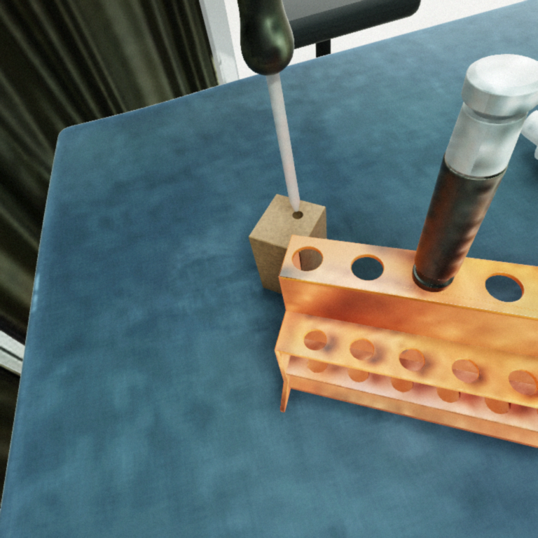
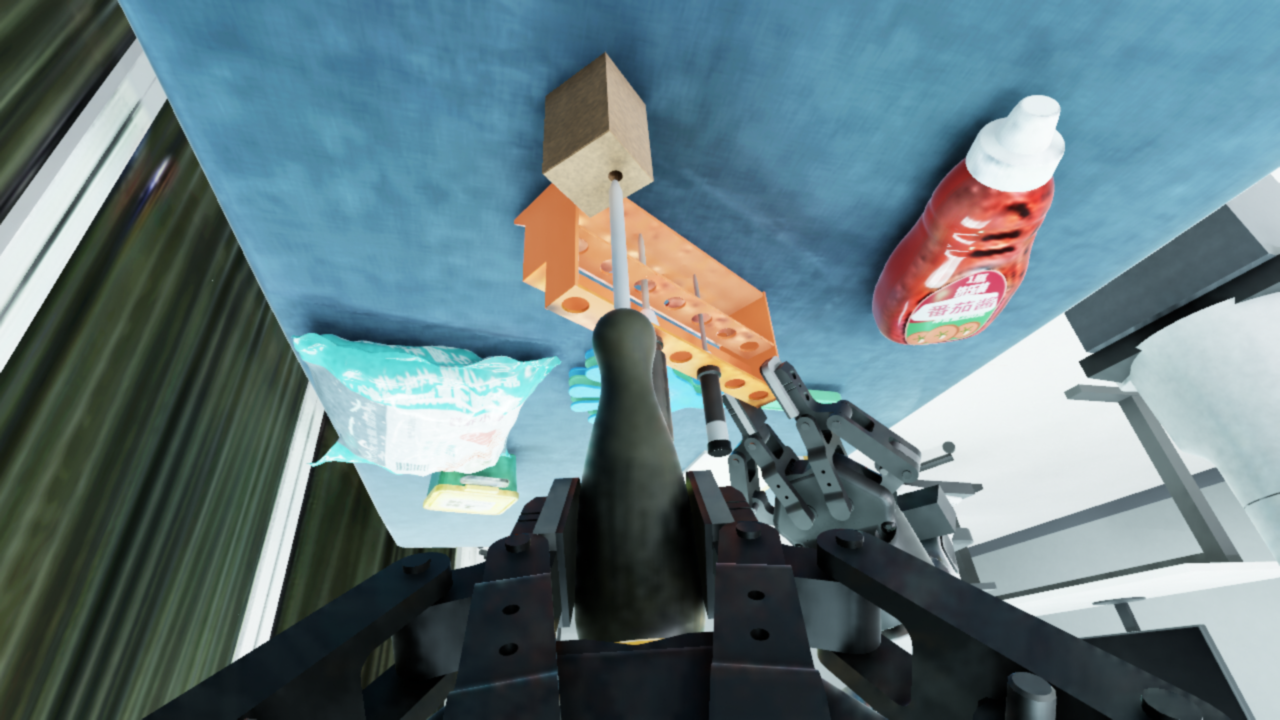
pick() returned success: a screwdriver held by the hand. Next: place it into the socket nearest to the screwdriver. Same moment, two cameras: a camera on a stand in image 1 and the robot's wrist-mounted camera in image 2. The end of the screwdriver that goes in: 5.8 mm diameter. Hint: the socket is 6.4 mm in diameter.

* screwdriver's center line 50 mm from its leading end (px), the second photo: (619, 263)
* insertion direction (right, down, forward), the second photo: [-0.06, -0.85, 0.52]
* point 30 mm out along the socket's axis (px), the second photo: (618, 226)
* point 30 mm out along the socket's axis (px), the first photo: (293, 175)

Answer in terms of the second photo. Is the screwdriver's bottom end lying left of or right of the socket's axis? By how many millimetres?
left, 0.4 mm

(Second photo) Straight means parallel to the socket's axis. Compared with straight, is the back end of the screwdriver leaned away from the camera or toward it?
Toward the camera

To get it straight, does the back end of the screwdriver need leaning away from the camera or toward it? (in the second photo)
Away from the camera
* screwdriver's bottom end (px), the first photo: (296, 210)
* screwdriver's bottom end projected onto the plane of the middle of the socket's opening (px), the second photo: (614, 175)
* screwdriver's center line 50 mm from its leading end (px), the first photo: (282, 130)
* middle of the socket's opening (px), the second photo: (615, 176)
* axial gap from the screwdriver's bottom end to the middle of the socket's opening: 4.0 mm
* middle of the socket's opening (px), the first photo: (297, 215)
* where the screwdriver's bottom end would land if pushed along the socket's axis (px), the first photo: (296, 215)
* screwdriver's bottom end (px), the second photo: (614, 182)
